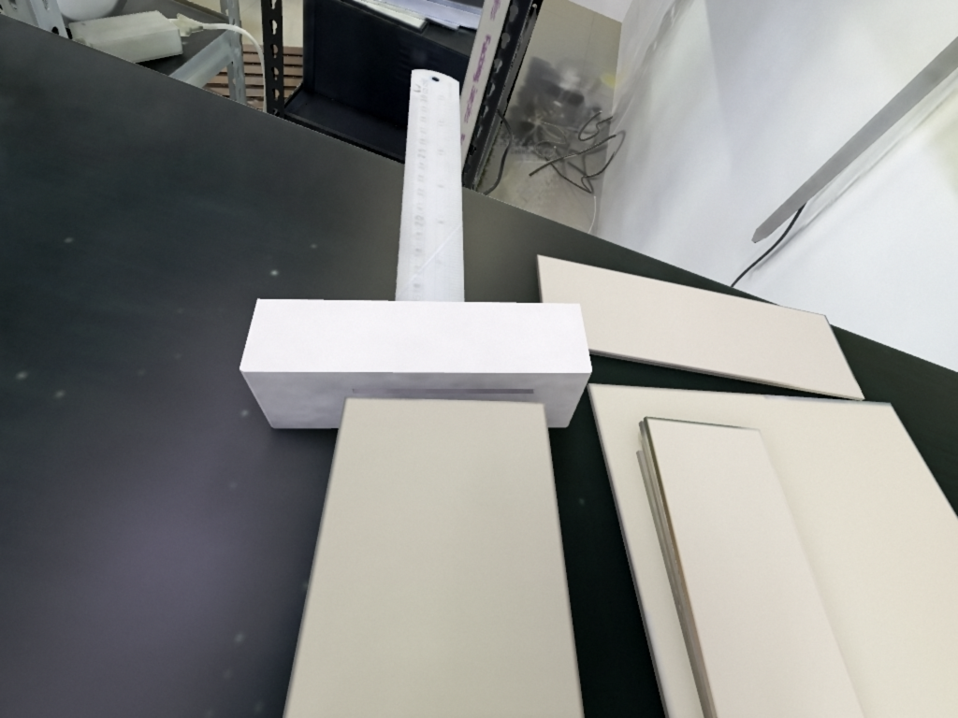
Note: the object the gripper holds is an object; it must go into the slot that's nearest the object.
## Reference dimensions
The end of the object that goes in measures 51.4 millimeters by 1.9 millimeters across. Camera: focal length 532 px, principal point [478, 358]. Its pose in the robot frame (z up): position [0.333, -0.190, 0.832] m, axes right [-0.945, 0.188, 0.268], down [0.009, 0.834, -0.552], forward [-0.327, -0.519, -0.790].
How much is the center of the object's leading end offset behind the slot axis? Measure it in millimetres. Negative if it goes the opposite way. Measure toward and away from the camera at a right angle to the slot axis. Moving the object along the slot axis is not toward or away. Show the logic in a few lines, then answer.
Leading end at [445, 401], slot at [444, 391]
Gap along the axis ≈ 10.1 mm
Pushed straight in, it lands at [445, 369]
Its miss has a component of 22.1 px toward the viewer
Scale that way ≈ 1.91 px/mm
Offset = 22.1 / 1.91 = 11.6 mm
So: -11.6

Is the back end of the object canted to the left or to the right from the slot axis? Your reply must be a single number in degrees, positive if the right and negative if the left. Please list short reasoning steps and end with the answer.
Leading end at [445, 401]
50 mm back along its center line: [439, 604]
If it were straight, that would be at [446, 613]
The difference has a component of 6.6 px to the left
At about 5.0 px/mm, that's 6.6 / 5.0 = 1.3 mm
Its back end leans asin(1.3 / 50) = 1° that way, so its leading end points to the right
So: -1

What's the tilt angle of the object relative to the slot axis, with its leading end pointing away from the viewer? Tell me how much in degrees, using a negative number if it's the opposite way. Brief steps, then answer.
If it were straight, the object would be seen about 60° from end-on
It's seen about 52° from end-on
Its back end leans 60 - 52 = 8° toward the viewer, so its leading end points away from the viewer
So: 8

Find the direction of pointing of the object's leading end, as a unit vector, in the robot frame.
[-0.21, -0.97, -0.13]

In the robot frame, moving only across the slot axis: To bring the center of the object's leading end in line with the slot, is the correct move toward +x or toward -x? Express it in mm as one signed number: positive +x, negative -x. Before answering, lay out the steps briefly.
Move to the right ≈ -0.3 mm, along [-0.96, 0.15, 0.22]
Move away from the viewer ≈ 11.6 mm, along [-0.22, 0.03, -0.98]
x: -0.3 × -0.96 + 11.6 × -0.22 = -2.3 mm
So: -2.3

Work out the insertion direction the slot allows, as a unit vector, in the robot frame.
[-0.16, -0.99, 0.00]

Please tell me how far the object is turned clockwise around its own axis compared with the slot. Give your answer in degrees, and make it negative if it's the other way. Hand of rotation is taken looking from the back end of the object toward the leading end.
1
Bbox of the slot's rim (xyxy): [352, 388, 535, 393]
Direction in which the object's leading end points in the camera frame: [-0.02, -0.74, 0.67]
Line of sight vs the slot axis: 59°
